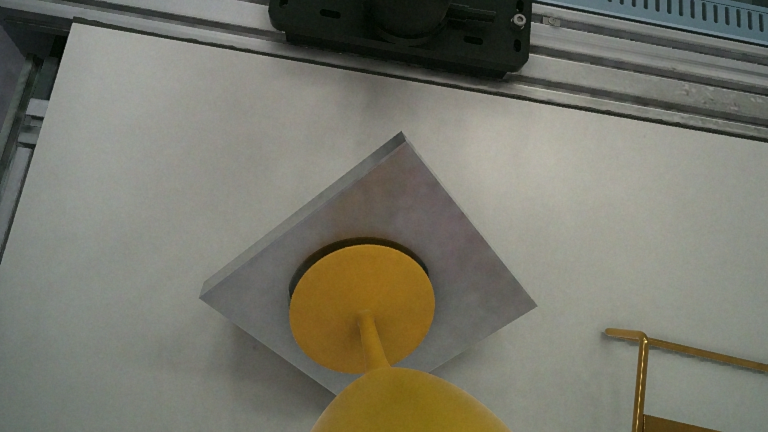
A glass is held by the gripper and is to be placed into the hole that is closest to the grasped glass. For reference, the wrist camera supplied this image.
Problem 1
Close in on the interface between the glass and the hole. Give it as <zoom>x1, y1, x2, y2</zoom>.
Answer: <zoom>150, 82, 500, 432</zoom>
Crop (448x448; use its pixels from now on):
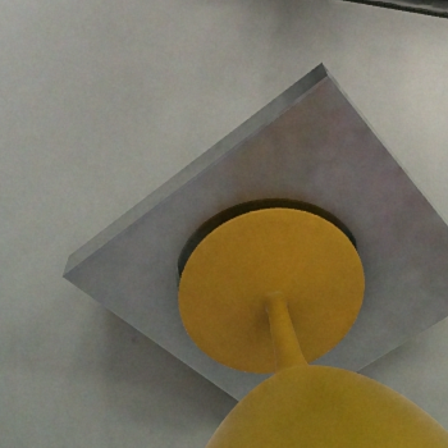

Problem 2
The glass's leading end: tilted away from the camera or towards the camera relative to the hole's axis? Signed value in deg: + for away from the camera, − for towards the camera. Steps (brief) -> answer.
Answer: Leading end at [273, 293]
50 mm back along its center line: [292, 373]
If it were straight, that would be at [286, 396]
The difference has a component of 19.1 px towards the camera
At about 2.01 px/mm, that's 19.1 / 2.01 = 9.5 mm
Its back end leans asin(9.5 / 50) = 11° that way, so its leading end points away from the camera
Answer: +11

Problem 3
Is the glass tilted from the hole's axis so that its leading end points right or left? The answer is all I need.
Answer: left
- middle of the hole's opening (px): [270, 275]
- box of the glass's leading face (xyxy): [178, 207, 363, 370]
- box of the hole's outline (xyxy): [175, 198, 360, 341]
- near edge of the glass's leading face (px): [261, 208]
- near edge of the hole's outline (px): [260, 199]
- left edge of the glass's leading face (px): [179, 309]
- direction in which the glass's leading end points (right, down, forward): [-0.17, -0.33, 0.93]
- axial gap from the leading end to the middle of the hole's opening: 11.2 mm
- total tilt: 12°
